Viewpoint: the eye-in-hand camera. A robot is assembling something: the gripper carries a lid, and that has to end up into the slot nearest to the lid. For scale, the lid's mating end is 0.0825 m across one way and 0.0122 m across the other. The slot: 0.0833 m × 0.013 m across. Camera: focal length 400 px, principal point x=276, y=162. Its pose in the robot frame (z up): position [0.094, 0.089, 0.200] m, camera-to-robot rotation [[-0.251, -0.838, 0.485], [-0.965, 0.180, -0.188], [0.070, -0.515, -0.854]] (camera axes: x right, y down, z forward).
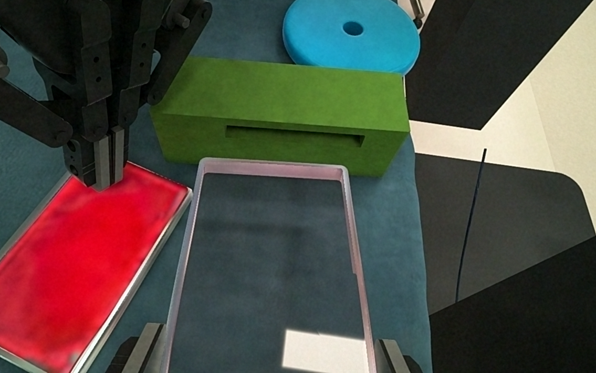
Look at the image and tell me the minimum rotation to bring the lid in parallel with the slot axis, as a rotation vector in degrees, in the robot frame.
[-3, -11, -1]
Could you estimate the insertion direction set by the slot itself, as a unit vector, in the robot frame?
[0.96, -0.29, 0.00]
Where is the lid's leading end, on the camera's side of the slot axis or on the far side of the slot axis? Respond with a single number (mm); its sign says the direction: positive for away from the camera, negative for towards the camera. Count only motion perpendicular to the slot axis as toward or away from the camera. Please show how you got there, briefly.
Leading end at x=273, y=167, slot at x=294, y=136
Gap along the axis ≈ 22.1 mm
Pushed straight in, it lands at x=275, y=135
Its miss has a component of 0.6 px towards the camera
Scale that way ≈ 0.97 px/mm
Offset = 0.6 / 0.97 = 0.6 mm
So: -0.6
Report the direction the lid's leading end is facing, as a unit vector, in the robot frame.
[0.94, -0.27, -0.19]
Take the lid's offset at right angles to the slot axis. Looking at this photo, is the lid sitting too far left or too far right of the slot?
It's sitting too far left.
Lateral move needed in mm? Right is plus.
11.4 mm
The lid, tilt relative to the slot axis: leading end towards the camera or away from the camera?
Away
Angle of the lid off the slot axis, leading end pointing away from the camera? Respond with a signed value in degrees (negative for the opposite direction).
11
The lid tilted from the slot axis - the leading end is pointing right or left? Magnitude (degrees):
Left, 1°
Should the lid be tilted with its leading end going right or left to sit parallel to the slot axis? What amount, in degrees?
Right, 1°
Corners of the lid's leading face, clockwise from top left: x=202, y=155, x=345, y=163, x=341, y=177, x=203, y=170
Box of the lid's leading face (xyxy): [202, 155, 345, 177]
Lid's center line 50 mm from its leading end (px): x=271, y=244
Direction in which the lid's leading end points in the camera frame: [0.02, -0.74, 0.67]
